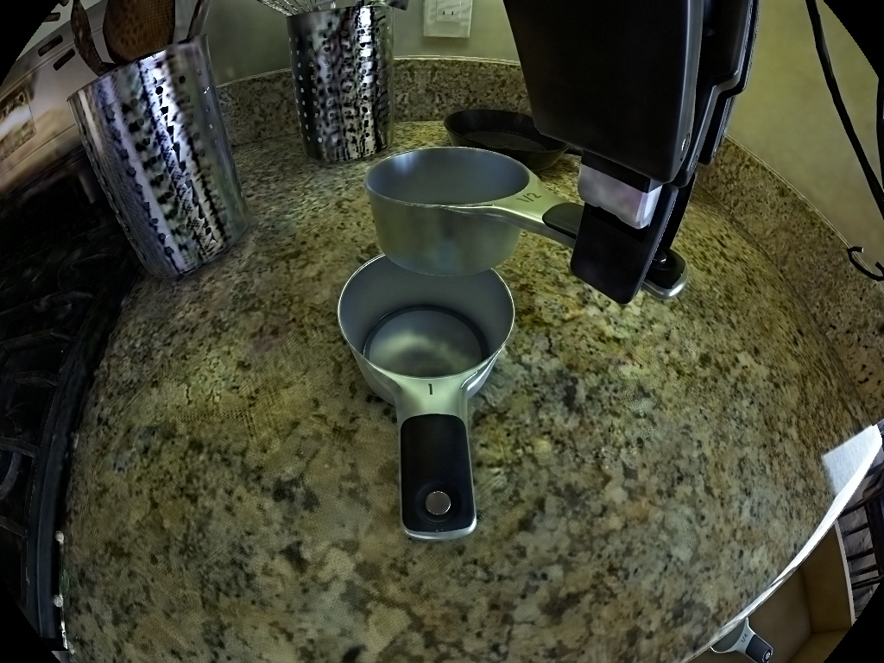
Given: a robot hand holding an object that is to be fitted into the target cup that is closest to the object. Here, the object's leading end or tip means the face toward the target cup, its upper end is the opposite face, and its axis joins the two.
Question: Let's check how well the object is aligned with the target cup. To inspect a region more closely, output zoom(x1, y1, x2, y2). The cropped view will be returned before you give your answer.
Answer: zoom(290, 90, 600, 400)
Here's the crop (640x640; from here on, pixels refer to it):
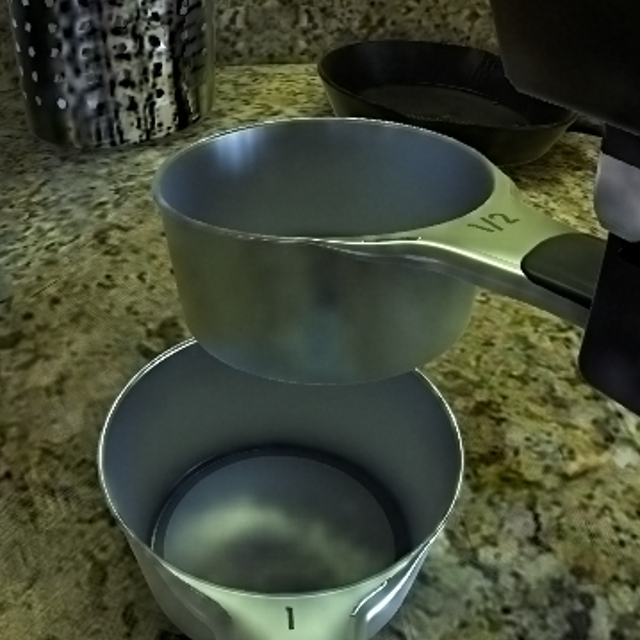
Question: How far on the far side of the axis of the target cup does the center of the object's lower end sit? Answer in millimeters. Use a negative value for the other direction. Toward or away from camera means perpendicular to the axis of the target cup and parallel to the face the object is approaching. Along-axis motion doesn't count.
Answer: +22.1
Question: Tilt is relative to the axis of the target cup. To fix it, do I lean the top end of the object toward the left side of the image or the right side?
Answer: Right side
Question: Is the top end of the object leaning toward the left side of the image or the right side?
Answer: Left side
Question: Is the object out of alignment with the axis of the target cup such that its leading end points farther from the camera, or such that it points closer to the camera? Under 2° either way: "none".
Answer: closer
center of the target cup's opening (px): (281, 435)
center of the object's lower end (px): (327, 302)
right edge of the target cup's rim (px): (459, 446)
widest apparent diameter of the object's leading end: 283 px
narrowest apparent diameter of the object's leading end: 149 px
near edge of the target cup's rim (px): (270, 592)
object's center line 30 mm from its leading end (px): (326, 183)
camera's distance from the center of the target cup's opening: 16.8 cm
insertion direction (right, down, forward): [-0.05, 0.61, 0.79]
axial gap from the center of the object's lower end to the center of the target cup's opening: 22.9 mm
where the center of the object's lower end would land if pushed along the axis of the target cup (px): (321, 374)
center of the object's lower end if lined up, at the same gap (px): (283, 362)
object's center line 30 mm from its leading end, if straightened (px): (336, 189)
